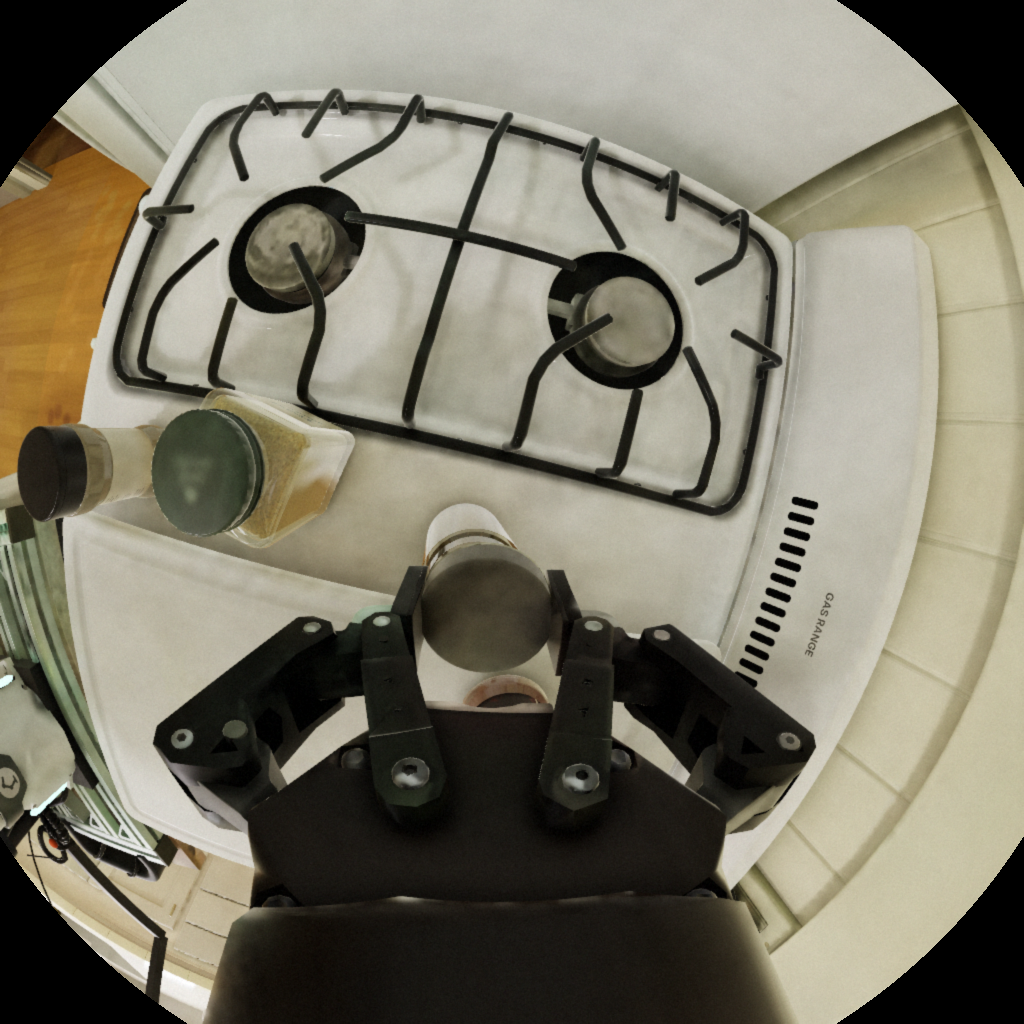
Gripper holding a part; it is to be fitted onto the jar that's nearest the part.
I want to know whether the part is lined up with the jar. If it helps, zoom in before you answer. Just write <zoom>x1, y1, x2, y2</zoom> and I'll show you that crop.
<zoom>370, 520, 600, 750</zoom>
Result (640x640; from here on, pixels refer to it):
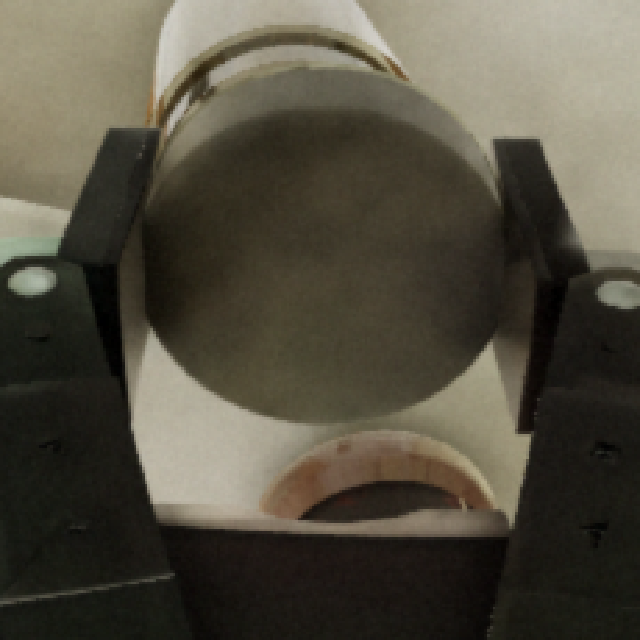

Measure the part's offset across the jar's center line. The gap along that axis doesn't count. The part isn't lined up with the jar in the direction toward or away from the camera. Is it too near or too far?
Too far

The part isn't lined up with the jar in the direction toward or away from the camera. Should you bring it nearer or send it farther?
Nearer

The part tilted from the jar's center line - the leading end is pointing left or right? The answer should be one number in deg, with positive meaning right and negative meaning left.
7.6

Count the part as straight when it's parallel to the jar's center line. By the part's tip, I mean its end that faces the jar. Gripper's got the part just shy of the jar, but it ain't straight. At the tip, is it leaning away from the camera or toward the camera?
Toward

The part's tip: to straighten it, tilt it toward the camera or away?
Away, by 6.5°.

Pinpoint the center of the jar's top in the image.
(298, 202)

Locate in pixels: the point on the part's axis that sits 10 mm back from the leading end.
(324, 266)

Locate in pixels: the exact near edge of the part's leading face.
(280, 64)

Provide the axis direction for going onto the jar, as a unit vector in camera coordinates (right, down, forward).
[-0.16, -0.16, 0.97]

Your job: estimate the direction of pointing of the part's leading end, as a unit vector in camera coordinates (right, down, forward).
[-0.05, -0.30, 0.95]

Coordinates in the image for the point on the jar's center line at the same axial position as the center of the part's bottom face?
(304, 225)

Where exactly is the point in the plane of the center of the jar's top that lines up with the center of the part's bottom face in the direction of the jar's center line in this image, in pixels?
(317, 203)
